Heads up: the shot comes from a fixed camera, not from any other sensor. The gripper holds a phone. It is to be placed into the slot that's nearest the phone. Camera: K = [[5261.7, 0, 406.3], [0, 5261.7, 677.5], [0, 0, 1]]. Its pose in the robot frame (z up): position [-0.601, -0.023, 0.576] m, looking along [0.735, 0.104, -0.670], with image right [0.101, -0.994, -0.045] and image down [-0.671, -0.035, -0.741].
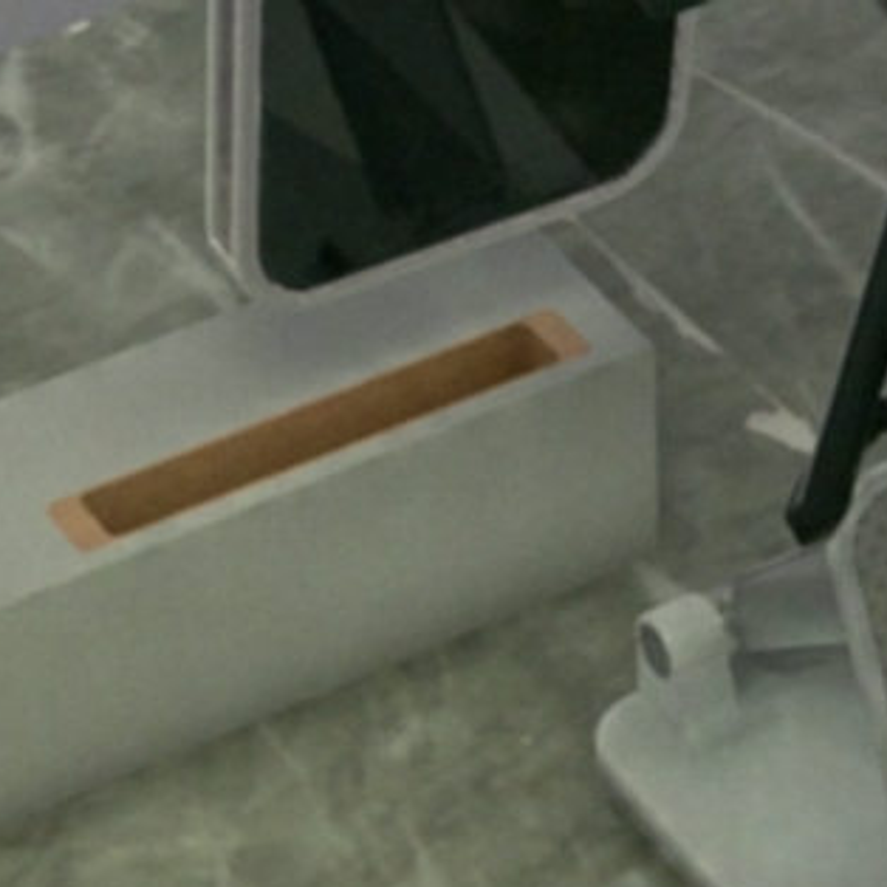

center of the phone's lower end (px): (446, 236)
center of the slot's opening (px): (322, 427)
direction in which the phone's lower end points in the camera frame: [-0.04, 0.69, 0.72]
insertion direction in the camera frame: [0.04, 0.74, 0.67]
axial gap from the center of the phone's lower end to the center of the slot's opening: 28.5 mm
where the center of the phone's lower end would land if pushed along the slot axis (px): (453, 387)

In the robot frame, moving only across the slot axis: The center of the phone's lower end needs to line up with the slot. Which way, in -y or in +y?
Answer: +y

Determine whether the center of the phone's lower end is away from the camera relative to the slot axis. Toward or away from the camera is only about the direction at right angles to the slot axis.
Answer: yes

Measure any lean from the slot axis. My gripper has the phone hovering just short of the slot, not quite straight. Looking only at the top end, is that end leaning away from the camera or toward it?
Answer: Toward the camera.

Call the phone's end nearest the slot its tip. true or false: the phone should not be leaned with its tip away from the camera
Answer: true

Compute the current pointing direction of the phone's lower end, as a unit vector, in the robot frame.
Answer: [0.06, 0.09, -0.99]

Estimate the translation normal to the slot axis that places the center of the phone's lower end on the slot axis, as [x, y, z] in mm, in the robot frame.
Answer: [-10.3, 18.7, 0.0]

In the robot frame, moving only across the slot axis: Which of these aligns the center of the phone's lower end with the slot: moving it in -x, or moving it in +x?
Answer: -x

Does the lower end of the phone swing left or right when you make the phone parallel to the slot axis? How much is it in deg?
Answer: right, 4°

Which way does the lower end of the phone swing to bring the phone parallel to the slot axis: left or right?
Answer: right
